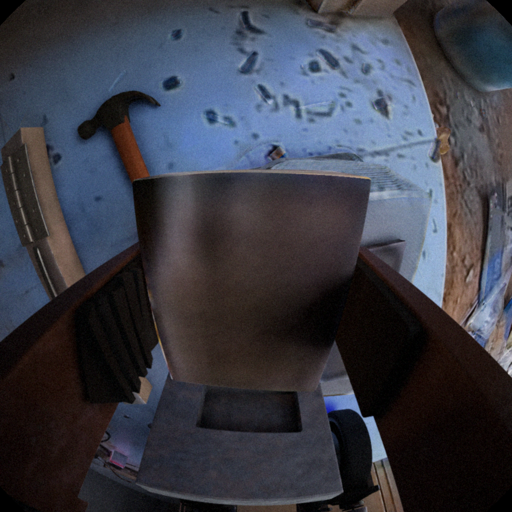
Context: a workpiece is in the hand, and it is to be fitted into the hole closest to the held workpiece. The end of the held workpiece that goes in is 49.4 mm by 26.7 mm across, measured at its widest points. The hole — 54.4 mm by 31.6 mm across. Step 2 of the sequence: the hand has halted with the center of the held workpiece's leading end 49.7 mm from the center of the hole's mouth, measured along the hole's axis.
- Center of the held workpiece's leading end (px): [245, 364]
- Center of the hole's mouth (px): [249, 408]
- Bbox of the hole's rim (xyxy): [195, 383, 302, 431]
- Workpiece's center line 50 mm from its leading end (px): [248, 232]
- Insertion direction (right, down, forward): [-0.03, 0.92, 0.40]
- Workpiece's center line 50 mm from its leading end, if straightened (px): [246, 233]
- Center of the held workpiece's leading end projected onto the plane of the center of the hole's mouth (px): [246, 422]
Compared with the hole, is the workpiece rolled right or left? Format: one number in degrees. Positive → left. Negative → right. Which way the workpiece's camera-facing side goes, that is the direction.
+1
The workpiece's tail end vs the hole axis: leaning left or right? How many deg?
Right, 1 degree
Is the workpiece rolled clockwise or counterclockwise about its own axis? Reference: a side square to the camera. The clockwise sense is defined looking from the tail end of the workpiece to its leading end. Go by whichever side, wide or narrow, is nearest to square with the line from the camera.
Clockwise
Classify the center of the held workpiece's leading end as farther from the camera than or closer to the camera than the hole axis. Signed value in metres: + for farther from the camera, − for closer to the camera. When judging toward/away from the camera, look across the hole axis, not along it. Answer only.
-0.009
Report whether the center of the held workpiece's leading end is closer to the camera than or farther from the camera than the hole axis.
Closer
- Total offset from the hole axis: 0.009 m
